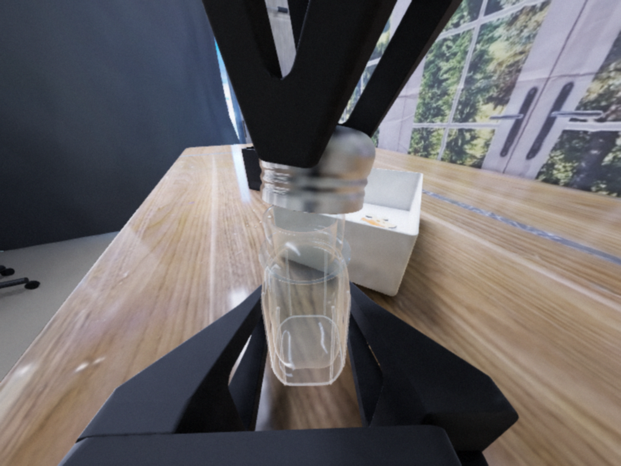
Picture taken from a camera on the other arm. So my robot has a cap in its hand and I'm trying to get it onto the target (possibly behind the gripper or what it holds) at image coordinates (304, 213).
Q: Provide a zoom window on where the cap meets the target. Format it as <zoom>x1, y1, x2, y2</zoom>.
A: <zoom>230, 140, 420, 330</zoom>
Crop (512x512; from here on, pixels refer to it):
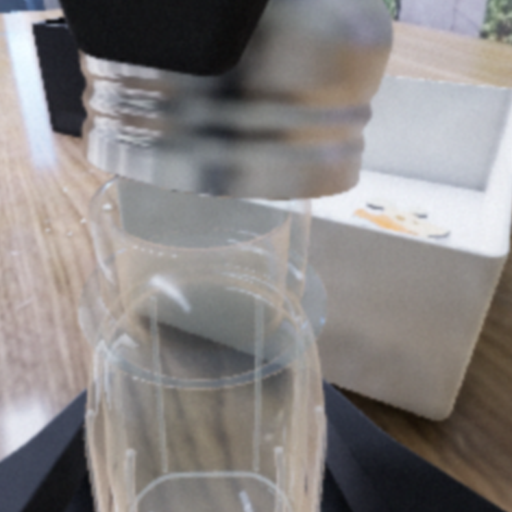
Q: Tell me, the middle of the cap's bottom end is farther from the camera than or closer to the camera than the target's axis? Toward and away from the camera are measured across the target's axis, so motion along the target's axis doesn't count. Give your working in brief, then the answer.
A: Leading end at [221, 160], target at [200, 198]
Gap along the axis ≈ 6.8 mm
Pushed straight on, it lands at [221, 209]
Its miss has a component of 10.9 px closer to the camera
Scale that way ≈ 3.49 px/mm
Offset = 10.9 / 3.49 = 3.1 mm
Answer: closer
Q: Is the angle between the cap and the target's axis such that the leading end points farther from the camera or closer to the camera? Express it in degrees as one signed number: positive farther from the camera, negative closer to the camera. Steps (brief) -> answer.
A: If it were straight, the cap would be seen about 67° from end-on
It's seen about 78° from end-on
Its top leans 78 - 67 = 11° farther from the camera, so its leading end points closer to the camera
Answer: -11
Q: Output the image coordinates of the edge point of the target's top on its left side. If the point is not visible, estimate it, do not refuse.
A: [89, 200]
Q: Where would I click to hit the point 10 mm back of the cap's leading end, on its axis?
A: [230, 75]
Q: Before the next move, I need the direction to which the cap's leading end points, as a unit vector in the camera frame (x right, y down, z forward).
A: [-0.10, 0.92, 0.37]
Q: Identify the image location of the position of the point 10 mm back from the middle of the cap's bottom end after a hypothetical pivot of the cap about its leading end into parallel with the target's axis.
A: [220, 77]
